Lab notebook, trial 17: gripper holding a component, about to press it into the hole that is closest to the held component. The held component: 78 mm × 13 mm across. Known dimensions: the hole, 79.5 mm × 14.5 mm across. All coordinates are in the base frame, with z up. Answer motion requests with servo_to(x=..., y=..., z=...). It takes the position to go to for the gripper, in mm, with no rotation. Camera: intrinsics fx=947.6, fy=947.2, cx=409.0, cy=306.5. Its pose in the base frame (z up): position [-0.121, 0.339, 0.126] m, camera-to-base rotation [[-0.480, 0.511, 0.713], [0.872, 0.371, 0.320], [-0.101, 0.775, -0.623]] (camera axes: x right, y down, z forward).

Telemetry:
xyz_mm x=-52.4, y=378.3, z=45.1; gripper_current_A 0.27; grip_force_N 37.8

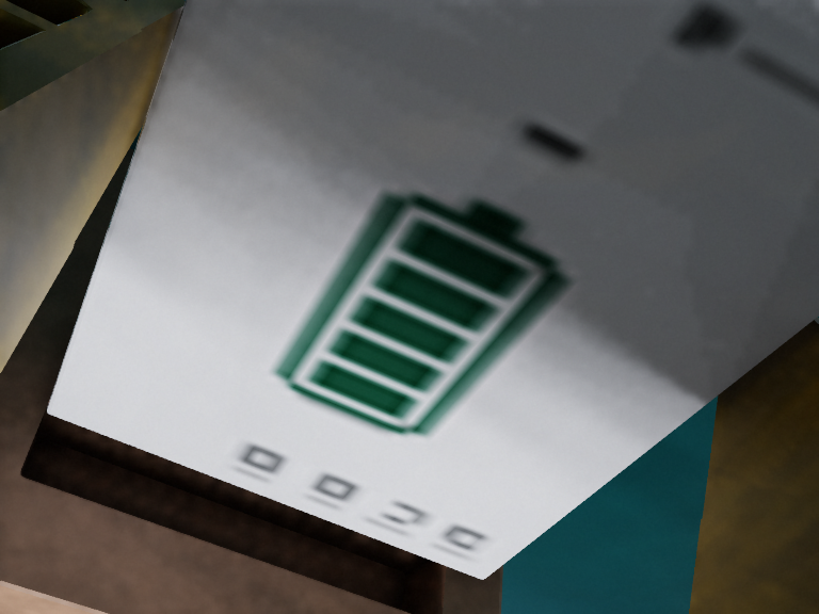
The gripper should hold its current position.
servo_to(x=-52.4, y=378.3, z=45.1)
